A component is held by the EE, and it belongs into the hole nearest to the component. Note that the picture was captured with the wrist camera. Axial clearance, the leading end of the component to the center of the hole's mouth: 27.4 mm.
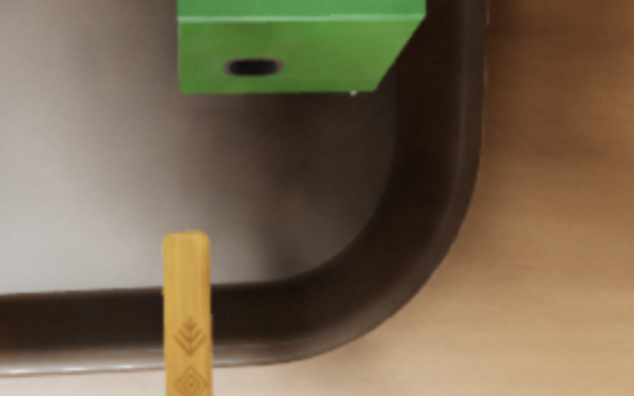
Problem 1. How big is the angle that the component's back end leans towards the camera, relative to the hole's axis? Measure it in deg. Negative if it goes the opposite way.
1

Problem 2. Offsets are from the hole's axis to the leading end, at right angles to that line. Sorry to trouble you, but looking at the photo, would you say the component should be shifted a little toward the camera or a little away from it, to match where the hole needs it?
away

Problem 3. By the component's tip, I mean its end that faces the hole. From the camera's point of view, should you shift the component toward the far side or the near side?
The far side
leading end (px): (185, 233)
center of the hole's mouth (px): (253, 67)
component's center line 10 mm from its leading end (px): (187, 301)
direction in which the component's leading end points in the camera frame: [-0.02, -1.00, 0.00]
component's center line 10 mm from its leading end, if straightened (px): (186, 301)
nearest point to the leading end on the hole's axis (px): (255, 241)
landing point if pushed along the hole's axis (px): (183, 46)
